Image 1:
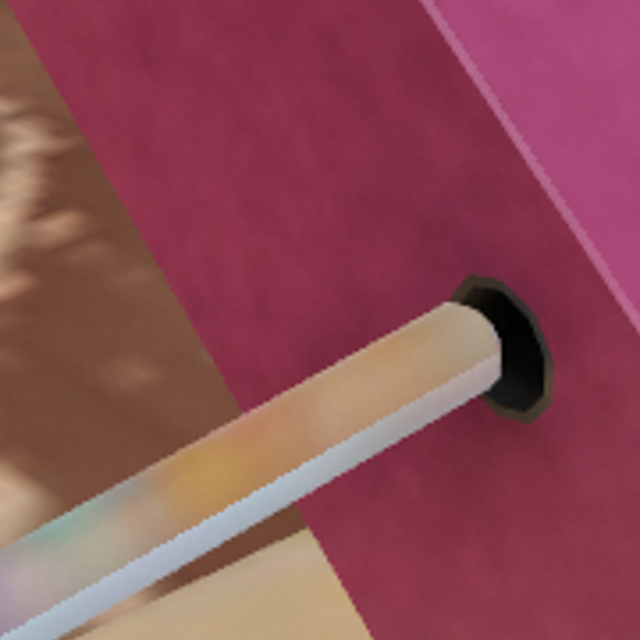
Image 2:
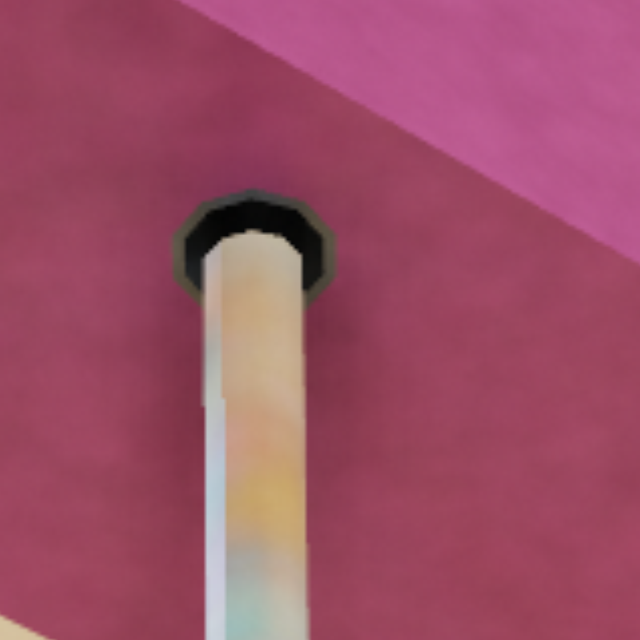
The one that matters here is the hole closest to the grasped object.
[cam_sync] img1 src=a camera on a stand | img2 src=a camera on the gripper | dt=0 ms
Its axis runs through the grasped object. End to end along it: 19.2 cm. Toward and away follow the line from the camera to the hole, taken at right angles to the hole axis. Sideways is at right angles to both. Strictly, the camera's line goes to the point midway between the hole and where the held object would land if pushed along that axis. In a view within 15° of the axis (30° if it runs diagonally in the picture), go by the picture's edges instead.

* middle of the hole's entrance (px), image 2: (254, 256)
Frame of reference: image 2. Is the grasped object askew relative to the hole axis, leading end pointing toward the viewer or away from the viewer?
toward
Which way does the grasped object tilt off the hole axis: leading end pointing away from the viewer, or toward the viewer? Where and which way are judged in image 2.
toward
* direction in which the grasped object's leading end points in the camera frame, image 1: [0.79, -0.36, 0.50]
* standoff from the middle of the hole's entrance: 1.3 mm
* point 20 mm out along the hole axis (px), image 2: (254, 463)
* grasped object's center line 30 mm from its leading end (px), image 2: (256, 604)
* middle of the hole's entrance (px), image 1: (499, 349)
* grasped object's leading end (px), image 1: (486, 335)
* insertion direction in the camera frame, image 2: [0.04, -0.75, 0.66]
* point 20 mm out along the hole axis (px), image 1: (271, 452)
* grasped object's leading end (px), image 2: (252, 249)
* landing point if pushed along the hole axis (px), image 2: (252, 237)
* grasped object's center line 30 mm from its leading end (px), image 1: (129, 537)
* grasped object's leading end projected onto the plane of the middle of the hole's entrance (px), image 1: (500, 328)
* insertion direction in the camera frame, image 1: [0.79, -0.27, 0.54]
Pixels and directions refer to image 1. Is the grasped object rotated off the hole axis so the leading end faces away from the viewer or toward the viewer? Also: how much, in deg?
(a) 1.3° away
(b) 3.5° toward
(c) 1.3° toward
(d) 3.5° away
b
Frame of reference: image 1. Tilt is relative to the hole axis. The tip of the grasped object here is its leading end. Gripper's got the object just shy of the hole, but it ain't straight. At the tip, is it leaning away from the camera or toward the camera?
Toward
